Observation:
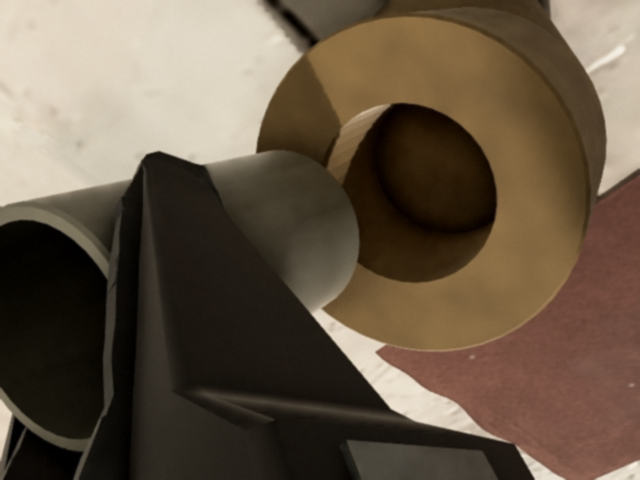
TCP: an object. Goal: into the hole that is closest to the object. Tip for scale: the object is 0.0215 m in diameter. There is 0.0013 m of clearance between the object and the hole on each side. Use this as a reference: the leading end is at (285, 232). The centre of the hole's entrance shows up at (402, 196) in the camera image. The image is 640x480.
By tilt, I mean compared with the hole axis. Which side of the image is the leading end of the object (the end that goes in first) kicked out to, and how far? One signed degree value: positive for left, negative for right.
-3°
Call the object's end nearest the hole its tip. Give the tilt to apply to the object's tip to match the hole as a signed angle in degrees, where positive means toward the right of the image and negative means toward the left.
-3°
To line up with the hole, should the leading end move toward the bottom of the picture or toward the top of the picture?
Up
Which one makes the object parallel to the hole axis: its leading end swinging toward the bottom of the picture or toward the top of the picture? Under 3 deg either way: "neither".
Up
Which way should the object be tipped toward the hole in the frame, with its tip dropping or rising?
rising
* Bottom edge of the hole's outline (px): (398, 281)
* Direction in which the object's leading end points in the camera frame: [0.47, -0.22, 0.85]
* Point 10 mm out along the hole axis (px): (375, 219)
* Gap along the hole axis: 0.0076 m
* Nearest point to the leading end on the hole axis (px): (382, 213)
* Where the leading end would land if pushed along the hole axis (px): (311, 215)
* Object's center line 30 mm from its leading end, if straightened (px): (131, 333)
